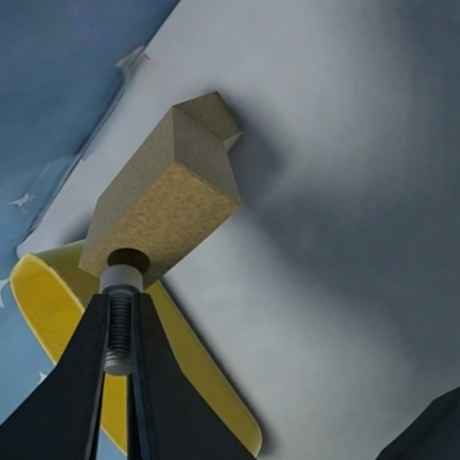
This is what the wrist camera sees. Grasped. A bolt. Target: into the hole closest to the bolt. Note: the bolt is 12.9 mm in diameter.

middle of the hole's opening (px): (128, 262)
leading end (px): (121, 277)
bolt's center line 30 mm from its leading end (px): (118, 361)
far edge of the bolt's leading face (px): (119, 289)
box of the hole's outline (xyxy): [107, 247, 150, 277]
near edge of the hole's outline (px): (131, 247)
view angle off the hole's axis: 47°
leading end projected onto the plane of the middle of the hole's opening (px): (122, 268)
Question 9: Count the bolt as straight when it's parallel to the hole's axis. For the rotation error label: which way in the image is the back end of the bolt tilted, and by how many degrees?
Right, 5°
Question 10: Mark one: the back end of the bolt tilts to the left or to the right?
right
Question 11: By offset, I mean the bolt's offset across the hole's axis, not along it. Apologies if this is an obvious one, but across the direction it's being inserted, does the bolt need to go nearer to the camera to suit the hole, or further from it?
nearer
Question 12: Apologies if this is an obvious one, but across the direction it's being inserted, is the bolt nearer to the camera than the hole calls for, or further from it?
further
